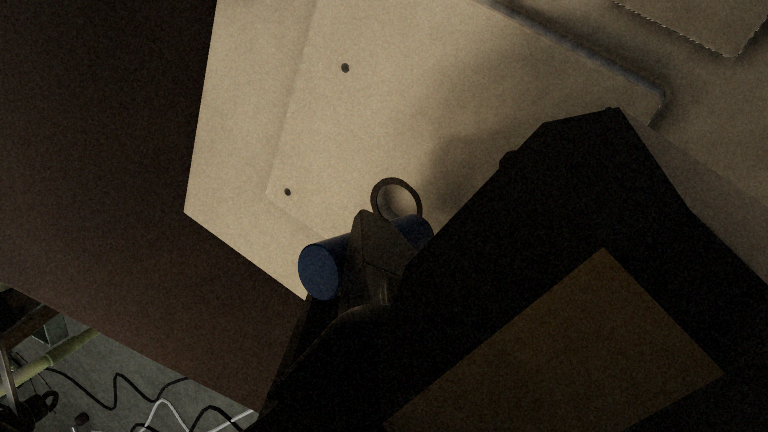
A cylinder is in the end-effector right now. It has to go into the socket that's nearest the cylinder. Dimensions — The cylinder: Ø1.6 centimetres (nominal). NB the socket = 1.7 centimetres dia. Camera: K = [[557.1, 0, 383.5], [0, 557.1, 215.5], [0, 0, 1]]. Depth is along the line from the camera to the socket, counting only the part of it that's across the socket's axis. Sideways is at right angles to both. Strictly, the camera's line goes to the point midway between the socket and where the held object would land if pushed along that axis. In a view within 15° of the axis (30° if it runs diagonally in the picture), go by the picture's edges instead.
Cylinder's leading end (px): (415, 236)
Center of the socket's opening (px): (396, 206)
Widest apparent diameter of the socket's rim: 46 px
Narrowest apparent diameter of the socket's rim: 37 px
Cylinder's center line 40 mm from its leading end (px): (339, 264)
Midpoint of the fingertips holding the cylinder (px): (355, 241)
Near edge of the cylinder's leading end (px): (430, 224)
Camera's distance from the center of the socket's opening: 20.6 cm
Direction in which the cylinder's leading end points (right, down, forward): [0.59, -0.17, 0.79]
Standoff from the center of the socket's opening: 12.7 mm
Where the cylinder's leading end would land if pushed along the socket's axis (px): (430, 221)
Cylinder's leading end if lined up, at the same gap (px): (379, 219)
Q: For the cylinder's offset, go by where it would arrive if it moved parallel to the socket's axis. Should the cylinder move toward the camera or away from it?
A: away
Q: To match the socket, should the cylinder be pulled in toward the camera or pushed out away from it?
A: Pushed out
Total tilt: 14°
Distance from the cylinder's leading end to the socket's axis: 14.5 mm
